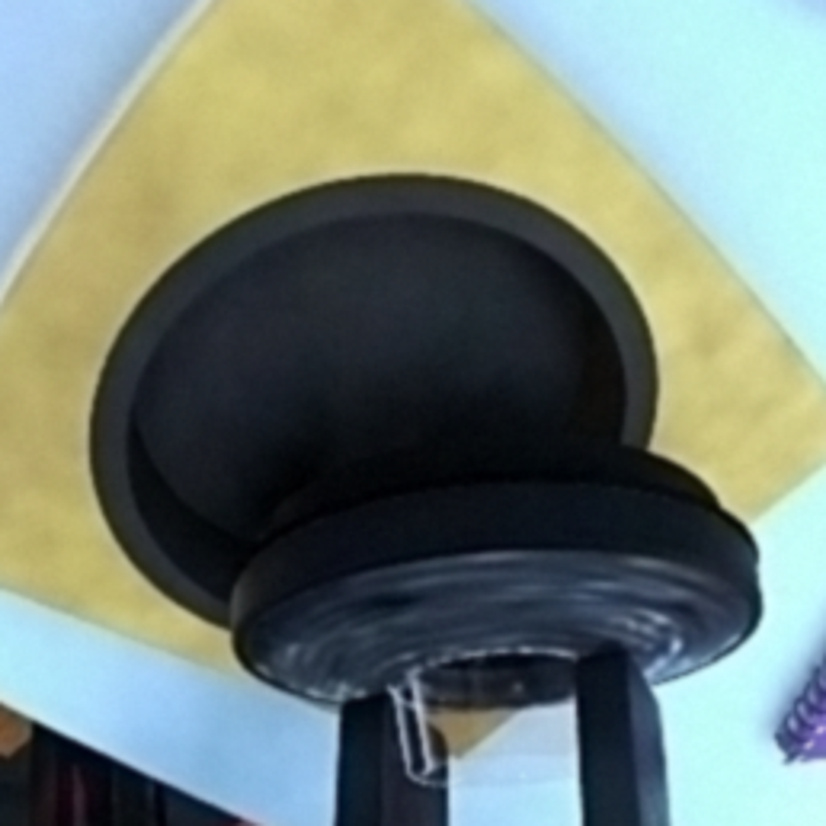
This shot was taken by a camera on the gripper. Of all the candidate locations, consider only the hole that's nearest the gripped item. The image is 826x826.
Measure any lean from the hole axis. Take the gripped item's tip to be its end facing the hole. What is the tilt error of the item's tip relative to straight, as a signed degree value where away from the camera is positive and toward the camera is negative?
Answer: -21°
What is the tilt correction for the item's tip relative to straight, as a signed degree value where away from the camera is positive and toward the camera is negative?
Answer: +21°
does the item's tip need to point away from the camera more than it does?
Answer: yes
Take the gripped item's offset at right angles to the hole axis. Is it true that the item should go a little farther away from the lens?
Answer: No
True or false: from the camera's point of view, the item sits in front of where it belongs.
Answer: False
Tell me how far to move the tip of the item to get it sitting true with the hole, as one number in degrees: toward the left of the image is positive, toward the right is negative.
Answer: 14°
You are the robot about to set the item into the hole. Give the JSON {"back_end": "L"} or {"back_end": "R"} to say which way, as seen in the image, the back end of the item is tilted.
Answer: {"back_end": "L"}
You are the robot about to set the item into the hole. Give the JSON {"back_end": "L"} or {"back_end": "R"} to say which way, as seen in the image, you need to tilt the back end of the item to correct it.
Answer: {"back_end": "R"}
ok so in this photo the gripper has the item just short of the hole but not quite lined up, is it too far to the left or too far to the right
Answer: too far to the right
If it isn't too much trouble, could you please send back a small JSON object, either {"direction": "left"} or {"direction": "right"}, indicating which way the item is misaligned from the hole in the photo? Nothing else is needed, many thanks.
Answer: {"direction": "right"}
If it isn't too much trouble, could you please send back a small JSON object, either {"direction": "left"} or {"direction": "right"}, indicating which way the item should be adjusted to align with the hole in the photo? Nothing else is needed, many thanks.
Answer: {"direction": "left"}
